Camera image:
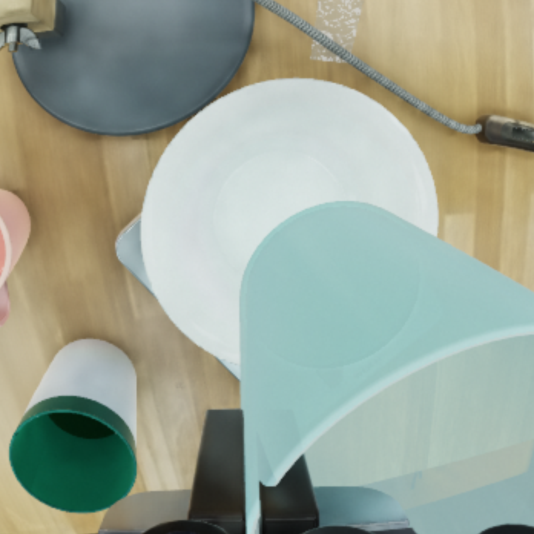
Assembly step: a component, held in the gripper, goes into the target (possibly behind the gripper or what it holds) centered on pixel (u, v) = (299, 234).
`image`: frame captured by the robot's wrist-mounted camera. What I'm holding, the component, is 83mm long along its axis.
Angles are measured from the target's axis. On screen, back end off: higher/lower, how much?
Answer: Lower, 7.6°

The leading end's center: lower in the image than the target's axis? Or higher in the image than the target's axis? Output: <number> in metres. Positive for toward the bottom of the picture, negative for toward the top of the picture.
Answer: -0.009

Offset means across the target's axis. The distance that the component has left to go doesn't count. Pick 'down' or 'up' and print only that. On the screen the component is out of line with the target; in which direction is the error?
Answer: up
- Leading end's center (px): (334, 291)
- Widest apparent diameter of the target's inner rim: 293 px
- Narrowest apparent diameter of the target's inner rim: 277 px
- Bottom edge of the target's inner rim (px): (299, 367)
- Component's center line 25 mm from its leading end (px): (362, 336)
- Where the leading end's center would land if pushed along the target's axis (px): (271, 219)
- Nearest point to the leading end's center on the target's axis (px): (378, 314)
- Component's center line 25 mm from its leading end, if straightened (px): (363, 324)
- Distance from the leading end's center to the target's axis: 0.017 m
